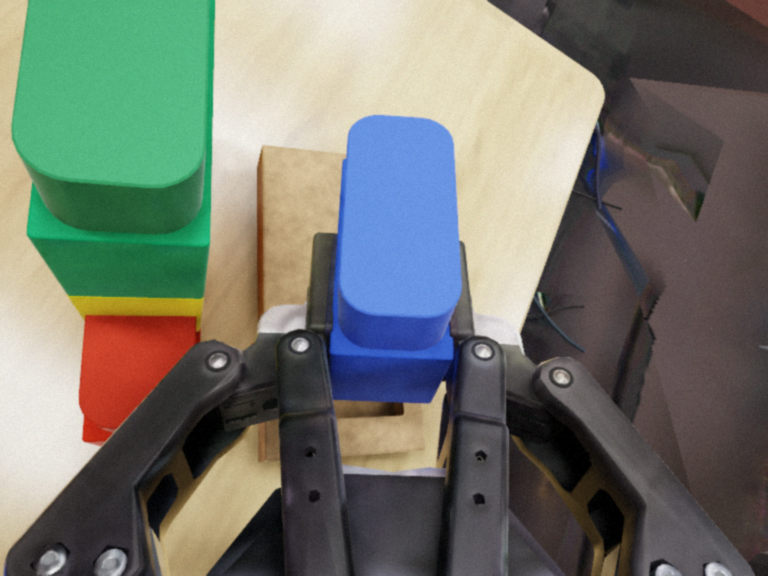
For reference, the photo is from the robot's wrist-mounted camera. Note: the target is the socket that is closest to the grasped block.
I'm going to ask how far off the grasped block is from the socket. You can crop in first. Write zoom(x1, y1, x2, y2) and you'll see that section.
zoom(250, 120, 650, 520)
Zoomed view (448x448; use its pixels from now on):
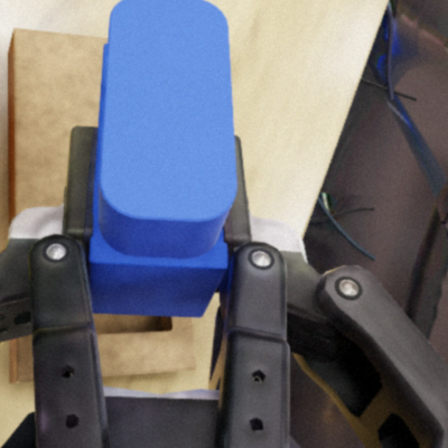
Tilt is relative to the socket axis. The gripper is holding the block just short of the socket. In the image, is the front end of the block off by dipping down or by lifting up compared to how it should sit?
down
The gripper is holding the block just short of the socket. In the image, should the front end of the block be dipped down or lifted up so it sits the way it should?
up
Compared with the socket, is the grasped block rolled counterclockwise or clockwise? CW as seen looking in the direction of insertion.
Clockwise
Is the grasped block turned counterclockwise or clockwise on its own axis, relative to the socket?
Clockwise
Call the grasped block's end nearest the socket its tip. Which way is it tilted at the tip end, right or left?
right
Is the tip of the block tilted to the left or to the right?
The tip is tilted to the right.
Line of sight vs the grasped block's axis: 26 degrees
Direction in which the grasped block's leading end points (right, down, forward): [-0.08, 0.47, 0.88]
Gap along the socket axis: 30 mm
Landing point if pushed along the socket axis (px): x=121, y=234
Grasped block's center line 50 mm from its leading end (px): x=165, y=117
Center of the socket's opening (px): x=120, y=235
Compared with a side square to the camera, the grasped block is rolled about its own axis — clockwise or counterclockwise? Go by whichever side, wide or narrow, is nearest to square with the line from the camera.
Counterclockwise
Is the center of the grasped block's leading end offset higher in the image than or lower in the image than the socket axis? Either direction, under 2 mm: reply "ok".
ok
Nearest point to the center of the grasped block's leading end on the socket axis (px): x=147, y=213
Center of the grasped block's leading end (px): x=149, y=212
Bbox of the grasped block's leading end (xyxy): [89, 121, 203, 318]
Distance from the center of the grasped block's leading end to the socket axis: 1 mm
